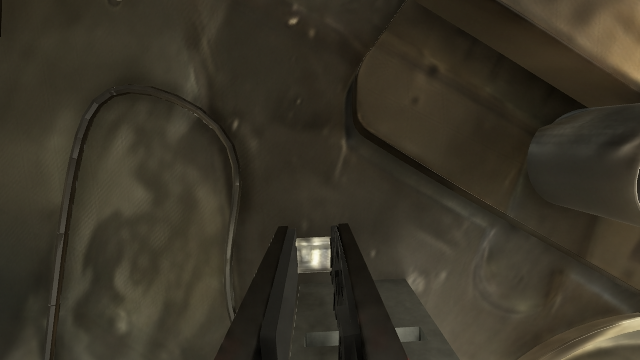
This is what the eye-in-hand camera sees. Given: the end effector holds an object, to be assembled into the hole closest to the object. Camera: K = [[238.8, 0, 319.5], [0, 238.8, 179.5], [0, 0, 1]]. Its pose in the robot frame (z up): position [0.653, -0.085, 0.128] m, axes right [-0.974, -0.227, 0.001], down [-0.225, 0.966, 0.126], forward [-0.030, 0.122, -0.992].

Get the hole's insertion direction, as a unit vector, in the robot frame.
[-0.28, 0.96, 0.00]
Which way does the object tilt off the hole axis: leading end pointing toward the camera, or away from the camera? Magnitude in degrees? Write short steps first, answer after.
Leading end at (315, 269)
10 mm back along its center line: (313, 246)
If it were straight, that would be at (313, 245)
The difference has a component of 1.2 px toward the camera
At about 1.04 px/mm, that's 1.2 / 1.04 = 1.2 mm
Its tail end leans asin(1.2 / 10) = 7° that way, so its leading end points away from the camera
Answer: Away, 7°
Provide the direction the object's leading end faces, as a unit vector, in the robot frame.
[-0.26, 0.96, -0.12]
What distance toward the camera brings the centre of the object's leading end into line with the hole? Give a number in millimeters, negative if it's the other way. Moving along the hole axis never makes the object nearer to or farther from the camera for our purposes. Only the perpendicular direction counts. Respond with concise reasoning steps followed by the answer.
Leading end at (315, 269), hole at (327, 338)
Gap along the axis ≈ 30.3 mm
Pushed straight in, it lands at (319, 339)
Its miss has a component of 0.8 px toward the camera
Scale that way ≈ 1.93 px/mm
Offset = 0.8 / 1.93 = 0.4 mm
Answer: -0.4
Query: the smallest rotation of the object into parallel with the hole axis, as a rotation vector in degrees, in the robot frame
[6, 2, 1]
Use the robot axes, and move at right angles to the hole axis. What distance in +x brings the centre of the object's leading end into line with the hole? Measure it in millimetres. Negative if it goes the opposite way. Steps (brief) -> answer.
Move right ≈ 3.3 mm, along [-0.96, -0.28, -0.03]
Move away from the camera ≈ 0.4 mm, along [0.03, 0.01, -1.00]
x: 3.3 × -0.96 + 0.4 × 0.03 = -3.2 mm
Answer: -3.2
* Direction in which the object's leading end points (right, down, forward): [0.04, 0.97, 0.24]
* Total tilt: 7°
